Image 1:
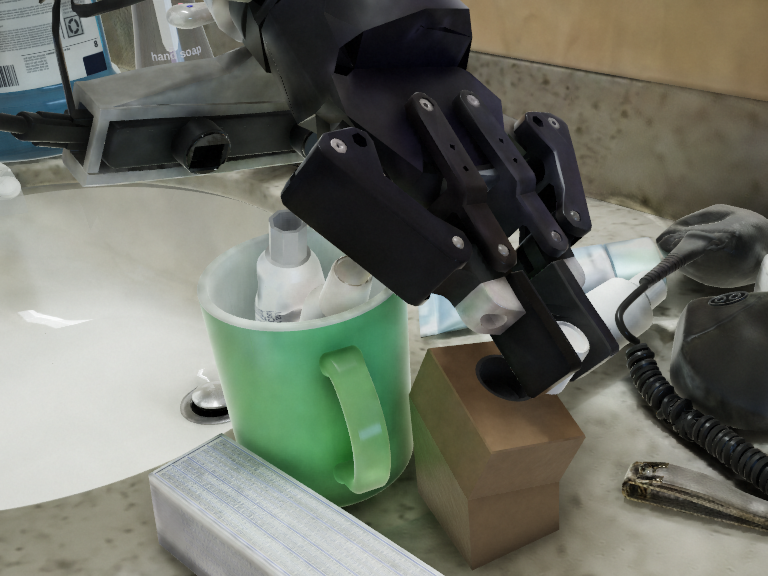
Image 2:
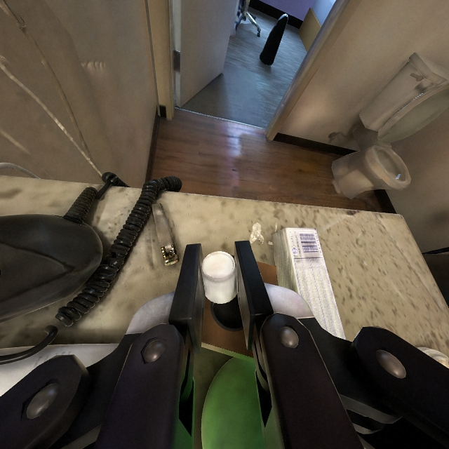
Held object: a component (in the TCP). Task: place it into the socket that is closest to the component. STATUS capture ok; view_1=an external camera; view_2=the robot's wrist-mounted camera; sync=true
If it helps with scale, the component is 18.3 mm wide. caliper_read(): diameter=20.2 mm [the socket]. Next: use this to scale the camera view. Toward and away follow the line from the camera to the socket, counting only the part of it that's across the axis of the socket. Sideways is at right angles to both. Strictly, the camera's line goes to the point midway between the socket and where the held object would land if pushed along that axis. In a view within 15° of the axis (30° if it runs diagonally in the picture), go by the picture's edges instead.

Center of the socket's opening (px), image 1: (506,377)
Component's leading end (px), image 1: (540,375)
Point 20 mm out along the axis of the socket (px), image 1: (527,335)
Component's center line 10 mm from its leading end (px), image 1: (555,355)
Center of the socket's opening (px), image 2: (232,305)
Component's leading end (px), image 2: (220,286)
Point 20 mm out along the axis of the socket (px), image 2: (238,291)
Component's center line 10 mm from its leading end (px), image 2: (219,275)
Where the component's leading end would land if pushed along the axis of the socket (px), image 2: (220,290)
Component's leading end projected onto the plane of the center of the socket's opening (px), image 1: (534,386)
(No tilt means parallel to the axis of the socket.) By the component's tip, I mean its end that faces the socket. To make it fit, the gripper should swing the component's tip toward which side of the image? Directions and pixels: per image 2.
Left
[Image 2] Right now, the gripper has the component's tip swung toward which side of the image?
Right
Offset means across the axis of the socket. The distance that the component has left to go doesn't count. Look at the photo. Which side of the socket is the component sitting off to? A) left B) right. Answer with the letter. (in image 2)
A
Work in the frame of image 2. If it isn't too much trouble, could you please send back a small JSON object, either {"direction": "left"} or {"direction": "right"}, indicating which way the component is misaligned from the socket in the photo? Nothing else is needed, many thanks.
{"direction": "left"}
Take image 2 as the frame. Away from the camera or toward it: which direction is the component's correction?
Toward the camera.
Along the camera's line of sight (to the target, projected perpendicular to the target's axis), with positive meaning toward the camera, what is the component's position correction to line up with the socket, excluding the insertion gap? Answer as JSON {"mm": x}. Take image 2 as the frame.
{"mm": 5}
